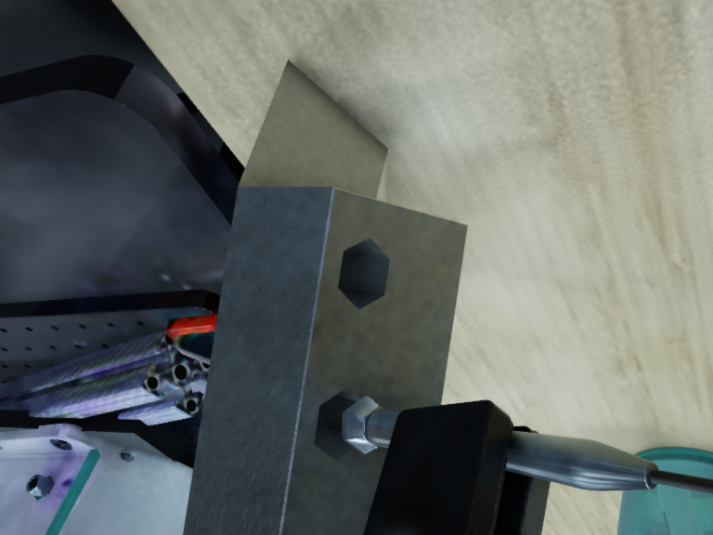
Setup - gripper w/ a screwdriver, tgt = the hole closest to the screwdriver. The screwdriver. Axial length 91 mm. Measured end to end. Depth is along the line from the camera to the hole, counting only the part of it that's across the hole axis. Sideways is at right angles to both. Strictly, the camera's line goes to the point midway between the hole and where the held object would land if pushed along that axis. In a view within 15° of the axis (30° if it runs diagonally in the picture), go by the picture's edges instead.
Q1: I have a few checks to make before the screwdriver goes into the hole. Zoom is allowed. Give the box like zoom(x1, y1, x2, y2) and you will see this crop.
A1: zoom(300, 320, 460, 480)
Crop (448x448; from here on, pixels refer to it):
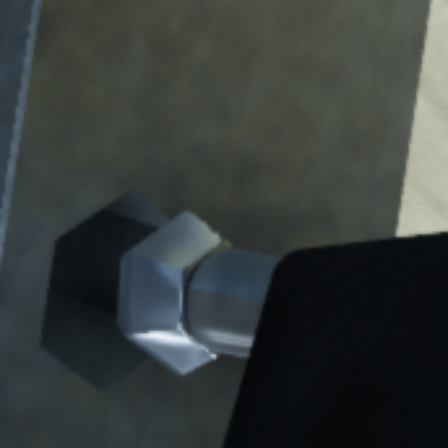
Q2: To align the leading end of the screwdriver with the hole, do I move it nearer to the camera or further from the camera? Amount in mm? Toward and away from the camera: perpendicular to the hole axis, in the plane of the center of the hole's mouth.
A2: Further, 3 mm
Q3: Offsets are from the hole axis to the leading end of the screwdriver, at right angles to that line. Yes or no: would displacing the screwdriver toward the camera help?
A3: No
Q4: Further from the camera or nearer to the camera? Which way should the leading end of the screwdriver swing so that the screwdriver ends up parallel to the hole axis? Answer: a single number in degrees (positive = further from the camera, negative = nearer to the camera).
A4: -8.0
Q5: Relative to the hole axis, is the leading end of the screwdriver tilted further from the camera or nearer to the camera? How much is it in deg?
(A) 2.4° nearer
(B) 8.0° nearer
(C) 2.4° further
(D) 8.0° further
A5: D
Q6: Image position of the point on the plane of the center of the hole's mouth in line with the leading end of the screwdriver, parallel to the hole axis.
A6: (101, 267)
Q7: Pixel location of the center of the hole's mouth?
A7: (117, 290)
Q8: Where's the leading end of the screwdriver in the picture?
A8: (158, 288)
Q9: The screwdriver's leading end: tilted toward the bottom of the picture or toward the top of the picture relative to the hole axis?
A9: Down
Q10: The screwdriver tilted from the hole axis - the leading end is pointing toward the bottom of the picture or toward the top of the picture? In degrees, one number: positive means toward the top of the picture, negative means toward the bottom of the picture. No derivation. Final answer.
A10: -5.9
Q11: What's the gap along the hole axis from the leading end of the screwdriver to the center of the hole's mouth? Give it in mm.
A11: 7 mm
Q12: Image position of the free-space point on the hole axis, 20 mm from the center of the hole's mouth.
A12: (299, 357)
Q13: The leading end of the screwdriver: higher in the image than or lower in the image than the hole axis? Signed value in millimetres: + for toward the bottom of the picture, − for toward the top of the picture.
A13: -1
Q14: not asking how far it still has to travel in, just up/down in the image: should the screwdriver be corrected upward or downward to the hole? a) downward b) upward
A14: a
